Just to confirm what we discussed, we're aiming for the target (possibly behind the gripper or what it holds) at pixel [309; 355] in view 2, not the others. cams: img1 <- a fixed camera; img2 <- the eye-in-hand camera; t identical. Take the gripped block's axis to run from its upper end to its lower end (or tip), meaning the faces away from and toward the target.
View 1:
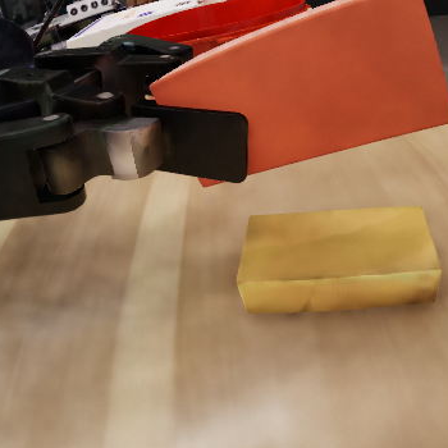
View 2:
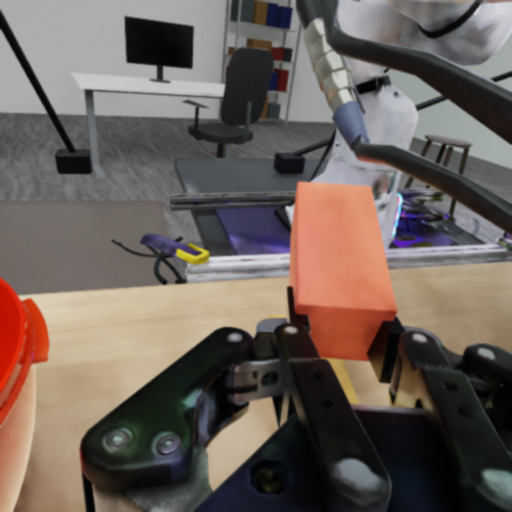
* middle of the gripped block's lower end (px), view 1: x=326, y=132
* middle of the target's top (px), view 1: x=336, y=240
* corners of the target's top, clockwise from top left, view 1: x=249, y=214, x=422, y=203, x=443, y=270, x=233, y=282
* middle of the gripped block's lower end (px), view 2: x=325, y=289
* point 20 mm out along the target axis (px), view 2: x=316, y=328
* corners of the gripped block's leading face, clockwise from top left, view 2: x=290, y=234, x=355, y=239, x=373, y=363, x=286, y=355
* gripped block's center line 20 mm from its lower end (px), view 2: x=332, y=261
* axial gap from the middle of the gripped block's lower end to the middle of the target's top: 45.2 mm
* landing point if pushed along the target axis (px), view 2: x=309, y=356
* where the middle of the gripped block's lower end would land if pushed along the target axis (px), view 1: x=335, y=240
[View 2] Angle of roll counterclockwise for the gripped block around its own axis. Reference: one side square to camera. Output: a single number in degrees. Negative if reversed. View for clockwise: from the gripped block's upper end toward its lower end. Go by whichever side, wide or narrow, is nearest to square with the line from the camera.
+13
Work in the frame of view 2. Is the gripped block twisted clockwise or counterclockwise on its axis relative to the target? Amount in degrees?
8° clockwise
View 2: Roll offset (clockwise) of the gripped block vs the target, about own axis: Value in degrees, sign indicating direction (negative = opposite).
+8
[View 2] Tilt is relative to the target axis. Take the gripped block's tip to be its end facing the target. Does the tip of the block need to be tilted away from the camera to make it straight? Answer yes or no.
no
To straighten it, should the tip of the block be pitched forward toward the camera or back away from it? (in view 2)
The tip should be pitched forward toward the camera.
